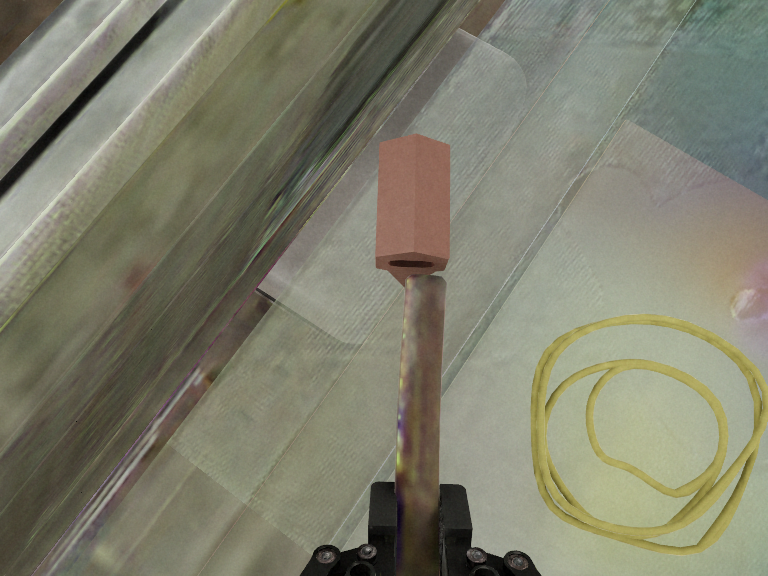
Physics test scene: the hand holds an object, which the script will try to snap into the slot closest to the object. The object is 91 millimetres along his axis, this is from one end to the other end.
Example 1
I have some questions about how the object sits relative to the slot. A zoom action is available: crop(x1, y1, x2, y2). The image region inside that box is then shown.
crop(310, 210, 520, 420)
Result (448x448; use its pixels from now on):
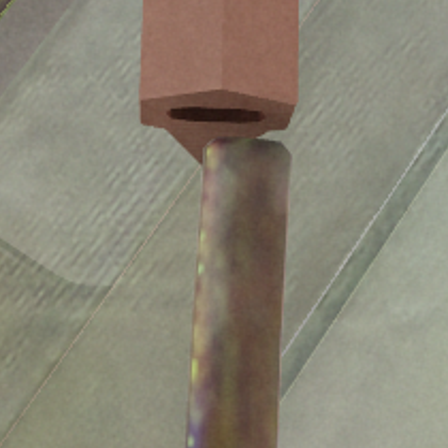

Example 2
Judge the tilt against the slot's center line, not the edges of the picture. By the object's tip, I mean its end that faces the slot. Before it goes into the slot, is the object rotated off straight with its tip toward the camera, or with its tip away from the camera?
It's rotated with its tip toward the camera.

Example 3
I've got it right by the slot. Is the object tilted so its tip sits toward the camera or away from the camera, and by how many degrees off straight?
Tip toward the camera, 2.6°
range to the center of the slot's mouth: 18.3 cm

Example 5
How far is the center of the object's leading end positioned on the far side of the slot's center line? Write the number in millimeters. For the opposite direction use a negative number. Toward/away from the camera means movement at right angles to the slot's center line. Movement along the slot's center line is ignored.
-1.6
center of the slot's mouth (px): (216, 115)
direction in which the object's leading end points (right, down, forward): [0.04, -0.98, 0.20]
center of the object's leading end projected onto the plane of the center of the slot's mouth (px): (247, 112)
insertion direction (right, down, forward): [0.03, -0.97, 0.24]

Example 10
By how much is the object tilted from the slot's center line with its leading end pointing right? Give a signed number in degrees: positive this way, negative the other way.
0.8
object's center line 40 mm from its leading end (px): (238, 417)
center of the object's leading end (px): (247, 140)
